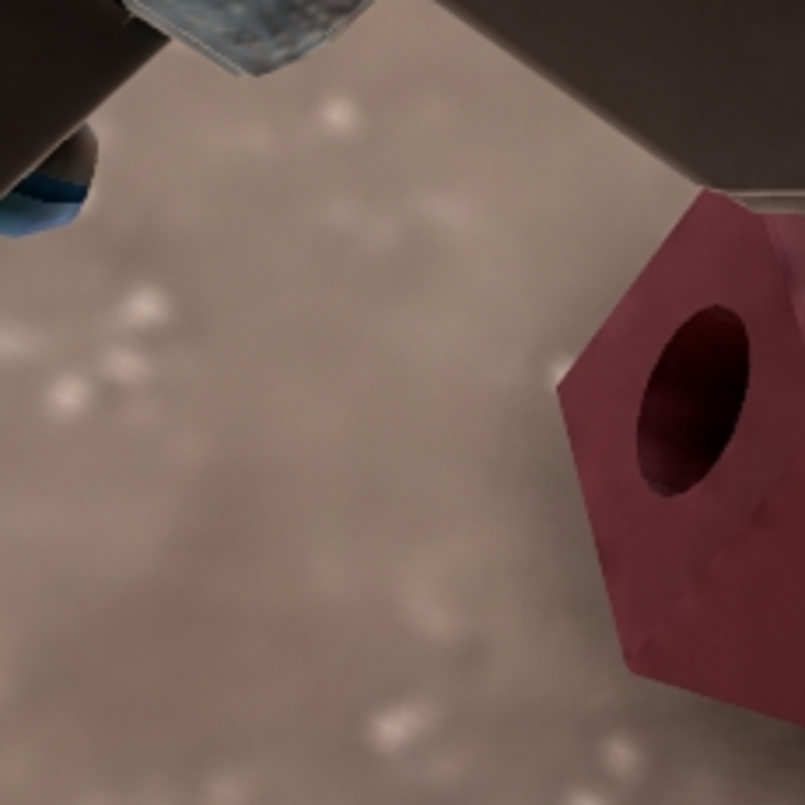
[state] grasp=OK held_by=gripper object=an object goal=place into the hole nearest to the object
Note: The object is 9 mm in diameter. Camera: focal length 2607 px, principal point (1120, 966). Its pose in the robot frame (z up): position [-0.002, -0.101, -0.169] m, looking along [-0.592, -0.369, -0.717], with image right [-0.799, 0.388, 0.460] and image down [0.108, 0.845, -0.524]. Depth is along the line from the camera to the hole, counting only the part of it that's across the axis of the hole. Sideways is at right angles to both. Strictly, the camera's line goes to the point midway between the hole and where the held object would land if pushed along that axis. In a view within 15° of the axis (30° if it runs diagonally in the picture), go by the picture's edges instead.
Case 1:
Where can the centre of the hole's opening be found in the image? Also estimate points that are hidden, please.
(691, 400)
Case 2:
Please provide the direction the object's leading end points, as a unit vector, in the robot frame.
[-0.96, 0.19, -0.22]
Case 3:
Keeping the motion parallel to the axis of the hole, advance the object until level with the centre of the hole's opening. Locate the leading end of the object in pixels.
(670, 412)
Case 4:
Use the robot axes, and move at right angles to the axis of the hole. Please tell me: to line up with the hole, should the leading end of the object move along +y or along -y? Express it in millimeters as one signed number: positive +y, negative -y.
0.8
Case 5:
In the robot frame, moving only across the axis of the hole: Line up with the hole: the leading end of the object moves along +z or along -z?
+z
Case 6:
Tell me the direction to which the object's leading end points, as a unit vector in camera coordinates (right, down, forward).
[0.74, 0.18, 0.65]
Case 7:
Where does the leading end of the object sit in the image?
(78, 177)
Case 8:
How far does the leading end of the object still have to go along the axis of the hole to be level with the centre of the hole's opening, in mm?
32.8 mm
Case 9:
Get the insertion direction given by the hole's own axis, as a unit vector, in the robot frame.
[-0.95, 0.20, -0.24]
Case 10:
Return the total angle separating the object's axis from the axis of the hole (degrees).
1
